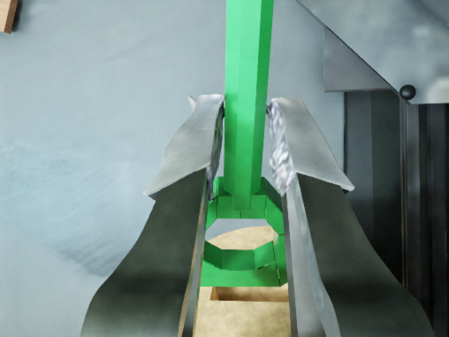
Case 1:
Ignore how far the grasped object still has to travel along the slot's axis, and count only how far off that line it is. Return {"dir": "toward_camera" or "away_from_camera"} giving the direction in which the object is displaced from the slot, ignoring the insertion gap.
{"dir": "toward_camera"}
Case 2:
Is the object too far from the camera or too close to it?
Too close to the camera, by 7.6 mm.
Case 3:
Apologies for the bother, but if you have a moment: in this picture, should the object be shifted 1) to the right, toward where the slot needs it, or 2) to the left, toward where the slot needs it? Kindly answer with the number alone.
1
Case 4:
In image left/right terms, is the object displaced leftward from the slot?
Yes
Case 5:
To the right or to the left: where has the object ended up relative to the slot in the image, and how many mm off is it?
To the left, 7.8 mm
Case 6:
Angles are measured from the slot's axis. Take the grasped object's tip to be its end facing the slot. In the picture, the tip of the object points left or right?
left
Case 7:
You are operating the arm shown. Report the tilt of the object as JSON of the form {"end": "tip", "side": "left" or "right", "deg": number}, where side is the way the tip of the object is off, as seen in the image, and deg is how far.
{"end": "tip", "side": "left", "deg": 9}
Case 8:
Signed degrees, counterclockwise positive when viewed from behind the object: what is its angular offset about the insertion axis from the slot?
+9
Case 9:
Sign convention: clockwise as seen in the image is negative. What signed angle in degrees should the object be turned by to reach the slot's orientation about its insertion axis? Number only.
-9
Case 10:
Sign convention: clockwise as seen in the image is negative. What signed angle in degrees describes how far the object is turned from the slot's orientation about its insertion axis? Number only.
9
